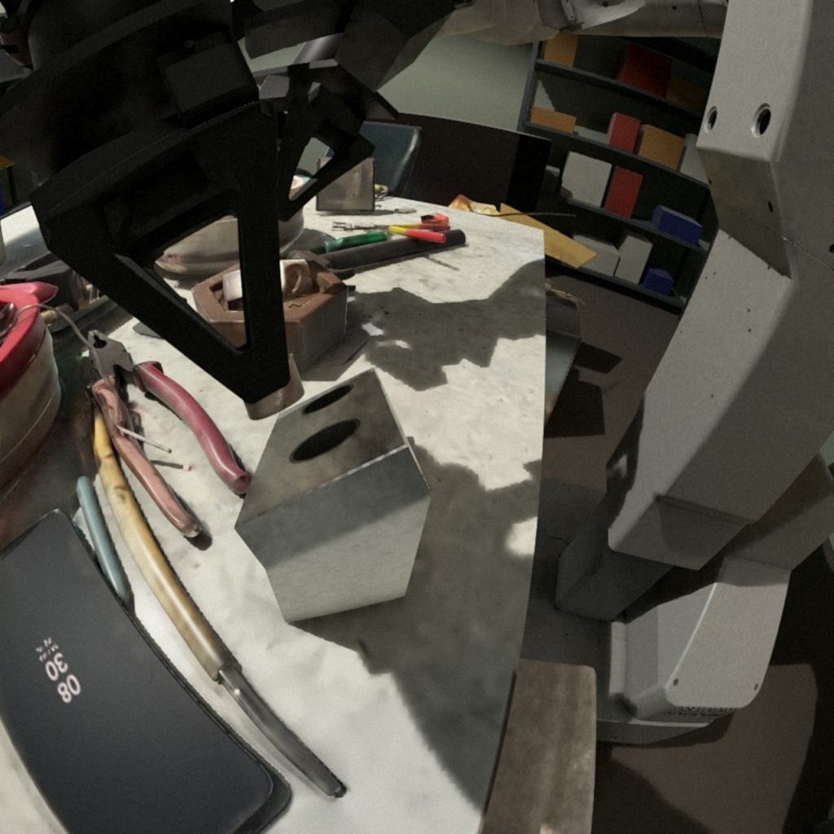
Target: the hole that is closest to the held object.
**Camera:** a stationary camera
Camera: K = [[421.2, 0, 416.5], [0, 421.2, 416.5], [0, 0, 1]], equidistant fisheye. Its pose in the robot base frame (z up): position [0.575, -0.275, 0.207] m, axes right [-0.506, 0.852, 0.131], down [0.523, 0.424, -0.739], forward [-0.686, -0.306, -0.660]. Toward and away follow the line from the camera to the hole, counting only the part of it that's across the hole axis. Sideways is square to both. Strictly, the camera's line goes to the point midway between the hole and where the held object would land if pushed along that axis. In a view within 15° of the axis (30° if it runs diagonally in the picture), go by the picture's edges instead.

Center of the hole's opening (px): [324, 440]
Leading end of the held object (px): [277, 405]
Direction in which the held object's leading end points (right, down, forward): [0.33, 0.87, 0.37]
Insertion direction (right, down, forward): [0.40, 0.85, 0.35]
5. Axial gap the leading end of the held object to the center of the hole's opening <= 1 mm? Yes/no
No
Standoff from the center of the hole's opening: 18.7 mm
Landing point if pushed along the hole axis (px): [305, 453]
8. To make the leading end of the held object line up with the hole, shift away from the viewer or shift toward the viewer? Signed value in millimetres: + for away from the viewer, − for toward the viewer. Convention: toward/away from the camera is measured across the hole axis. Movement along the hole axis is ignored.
2.5
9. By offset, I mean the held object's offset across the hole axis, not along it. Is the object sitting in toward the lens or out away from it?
in
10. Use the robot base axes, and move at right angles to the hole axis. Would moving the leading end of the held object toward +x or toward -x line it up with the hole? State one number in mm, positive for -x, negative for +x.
8.1
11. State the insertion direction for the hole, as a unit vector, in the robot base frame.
[0.00, 0.59, -0.81]
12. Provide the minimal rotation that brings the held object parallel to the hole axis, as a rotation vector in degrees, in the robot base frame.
[4, 1, 1]
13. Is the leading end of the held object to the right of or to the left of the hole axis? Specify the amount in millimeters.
7.9 mm left
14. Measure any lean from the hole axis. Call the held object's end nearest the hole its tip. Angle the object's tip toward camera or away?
toward
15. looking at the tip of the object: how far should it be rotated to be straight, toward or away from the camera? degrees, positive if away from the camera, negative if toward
-2°
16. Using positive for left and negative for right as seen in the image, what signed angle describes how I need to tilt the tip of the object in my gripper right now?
-3°
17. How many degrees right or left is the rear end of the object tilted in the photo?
3° right.
